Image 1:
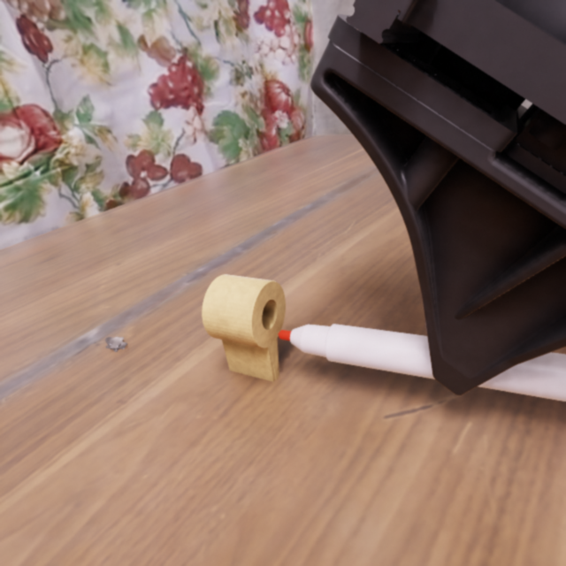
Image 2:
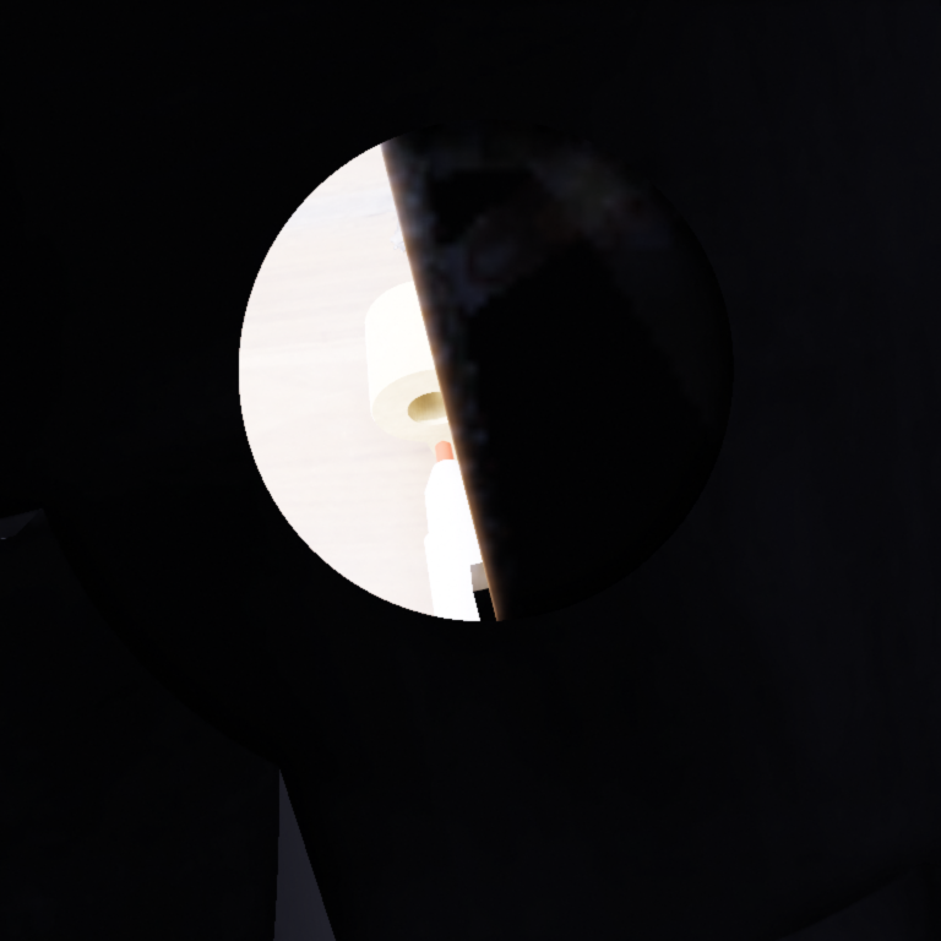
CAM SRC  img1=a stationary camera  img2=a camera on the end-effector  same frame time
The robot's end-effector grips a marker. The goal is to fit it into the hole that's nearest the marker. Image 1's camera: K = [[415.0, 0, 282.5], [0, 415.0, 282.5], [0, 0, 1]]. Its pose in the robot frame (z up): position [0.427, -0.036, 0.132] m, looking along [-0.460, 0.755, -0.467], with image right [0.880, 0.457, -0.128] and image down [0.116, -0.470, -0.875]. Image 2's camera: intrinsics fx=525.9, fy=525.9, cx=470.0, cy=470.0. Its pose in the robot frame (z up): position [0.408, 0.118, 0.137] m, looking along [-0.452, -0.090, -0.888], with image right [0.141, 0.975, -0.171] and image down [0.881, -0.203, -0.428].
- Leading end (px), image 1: (277, 333)
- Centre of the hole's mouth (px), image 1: (269, 314)
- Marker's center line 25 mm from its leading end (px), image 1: (327, 341)
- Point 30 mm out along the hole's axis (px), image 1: (329, 325)
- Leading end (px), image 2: (441, 439)
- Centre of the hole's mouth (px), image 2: (436, 408)
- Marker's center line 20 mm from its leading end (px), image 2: (453, 508)
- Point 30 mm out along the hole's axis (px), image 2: (451, 520)
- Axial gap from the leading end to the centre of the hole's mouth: 3.3 mm
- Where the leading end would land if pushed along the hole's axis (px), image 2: (440, 429)
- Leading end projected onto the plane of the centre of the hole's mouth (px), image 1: (271, 332)
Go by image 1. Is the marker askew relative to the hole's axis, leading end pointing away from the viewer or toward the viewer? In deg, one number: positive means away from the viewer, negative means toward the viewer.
-1
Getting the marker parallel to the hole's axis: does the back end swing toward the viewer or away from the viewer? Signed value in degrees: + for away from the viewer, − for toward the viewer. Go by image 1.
-1
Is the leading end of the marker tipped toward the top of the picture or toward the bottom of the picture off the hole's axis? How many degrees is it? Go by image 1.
2 degrees down
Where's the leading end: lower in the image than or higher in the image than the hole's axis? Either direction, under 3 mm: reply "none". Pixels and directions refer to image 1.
Lower
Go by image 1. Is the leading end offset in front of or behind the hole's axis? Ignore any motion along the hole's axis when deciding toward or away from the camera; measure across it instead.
Behind
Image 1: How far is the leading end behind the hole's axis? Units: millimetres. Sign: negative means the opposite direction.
+5.1
